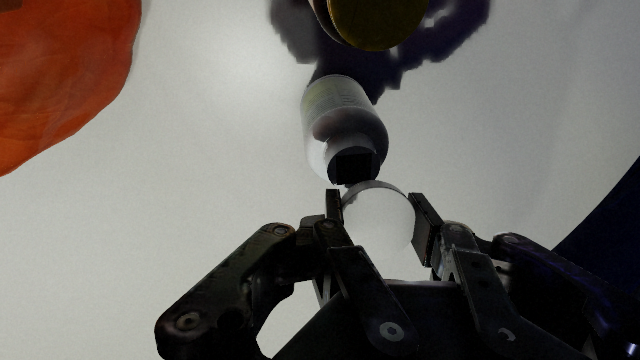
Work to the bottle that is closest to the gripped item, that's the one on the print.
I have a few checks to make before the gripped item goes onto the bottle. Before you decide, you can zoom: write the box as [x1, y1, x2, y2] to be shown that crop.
[290, 110, 440, 260]
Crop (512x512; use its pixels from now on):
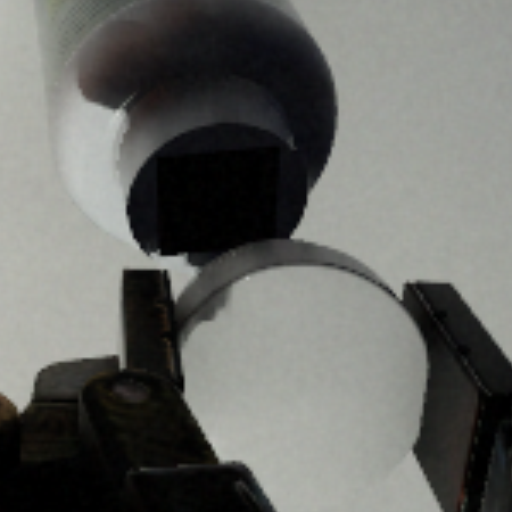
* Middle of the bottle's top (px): [217, 203]
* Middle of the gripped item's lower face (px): [277, 349]
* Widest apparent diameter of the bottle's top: 185 px
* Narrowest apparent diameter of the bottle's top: 148 px
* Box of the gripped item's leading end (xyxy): [162, 238, 392, 452]
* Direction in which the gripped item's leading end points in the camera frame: [0.00, -0.27, 0.96]
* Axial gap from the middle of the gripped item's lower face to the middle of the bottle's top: 27.8 mm
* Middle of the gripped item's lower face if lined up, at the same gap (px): [251, 304]
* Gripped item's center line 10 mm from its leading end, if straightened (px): [292, 393]
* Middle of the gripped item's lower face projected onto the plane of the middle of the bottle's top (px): [242, 245]

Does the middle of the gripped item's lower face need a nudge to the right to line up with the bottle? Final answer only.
No

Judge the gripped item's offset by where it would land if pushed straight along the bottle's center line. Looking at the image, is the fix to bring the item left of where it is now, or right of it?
The fix is to bring it left.

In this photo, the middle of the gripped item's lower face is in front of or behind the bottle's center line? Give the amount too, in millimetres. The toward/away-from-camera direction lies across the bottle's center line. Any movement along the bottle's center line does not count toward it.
Behind, 10.6 mm

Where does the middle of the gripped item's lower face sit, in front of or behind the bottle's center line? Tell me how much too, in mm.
Behind, 10.6 mm

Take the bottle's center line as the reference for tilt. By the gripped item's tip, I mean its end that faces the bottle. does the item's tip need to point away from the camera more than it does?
no
